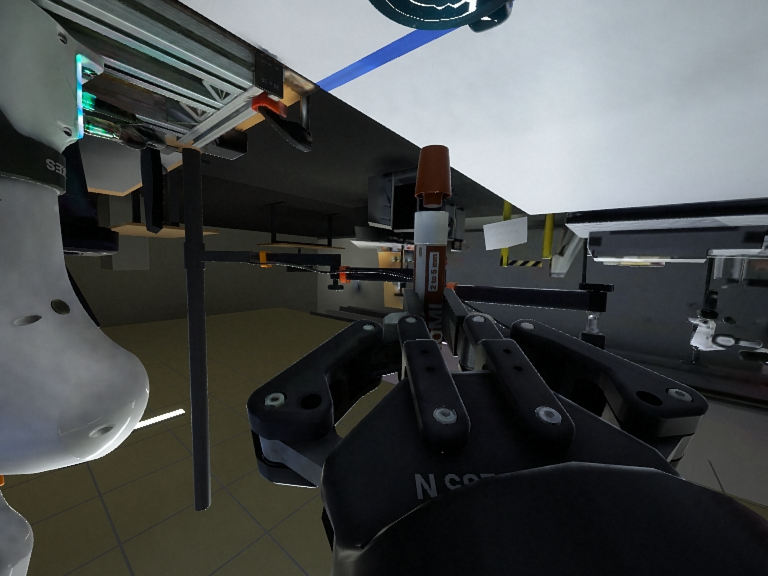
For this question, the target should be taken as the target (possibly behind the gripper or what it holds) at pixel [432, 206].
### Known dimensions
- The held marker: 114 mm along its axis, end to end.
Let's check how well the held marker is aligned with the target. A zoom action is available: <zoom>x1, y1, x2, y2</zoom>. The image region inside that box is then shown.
<zoom>380, 190, 480, 290</zoom>
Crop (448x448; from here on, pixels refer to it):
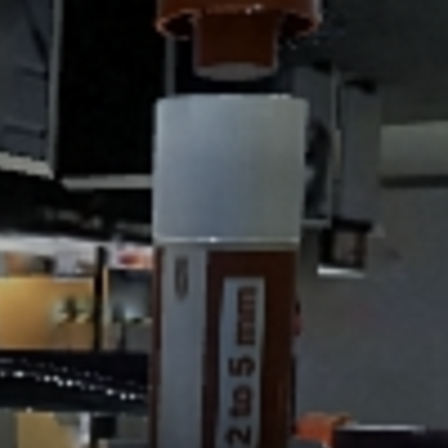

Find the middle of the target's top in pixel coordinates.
[235, 72]

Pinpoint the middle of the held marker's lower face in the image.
[231, 99]

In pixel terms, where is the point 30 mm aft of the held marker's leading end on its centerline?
[221, 350]

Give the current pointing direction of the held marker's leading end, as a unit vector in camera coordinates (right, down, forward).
[0.01, -0.98, -0.18]

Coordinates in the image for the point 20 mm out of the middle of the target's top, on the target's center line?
[229, 246]

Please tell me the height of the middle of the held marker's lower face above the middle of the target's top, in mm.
2.3 mm

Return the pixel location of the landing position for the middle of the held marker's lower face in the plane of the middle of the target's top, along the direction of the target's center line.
[231, 80]

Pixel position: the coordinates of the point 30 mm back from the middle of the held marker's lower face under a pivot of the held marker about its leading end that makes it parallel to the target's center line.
[222, 352]

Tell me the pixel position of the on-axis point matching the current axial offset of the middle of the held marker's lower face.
[234, 92]

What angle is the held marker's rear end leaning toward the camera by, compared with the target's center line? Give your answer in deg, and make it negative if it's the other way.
-6

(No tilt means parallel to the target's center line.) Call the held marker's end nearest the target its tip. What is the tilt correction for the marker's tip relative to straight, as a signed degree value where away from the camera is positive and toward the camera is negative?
+6°

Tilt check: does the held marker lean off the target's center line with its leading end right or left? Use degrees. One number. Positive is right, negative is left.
0

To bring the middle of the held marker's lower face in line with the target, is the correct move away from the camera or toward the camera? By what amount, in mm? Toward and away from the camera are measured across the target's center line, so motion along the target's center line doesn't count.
Hard to tell from this view: probably between 10.0 mm toward and 1.0 mm away. A closer look or another angle would help.
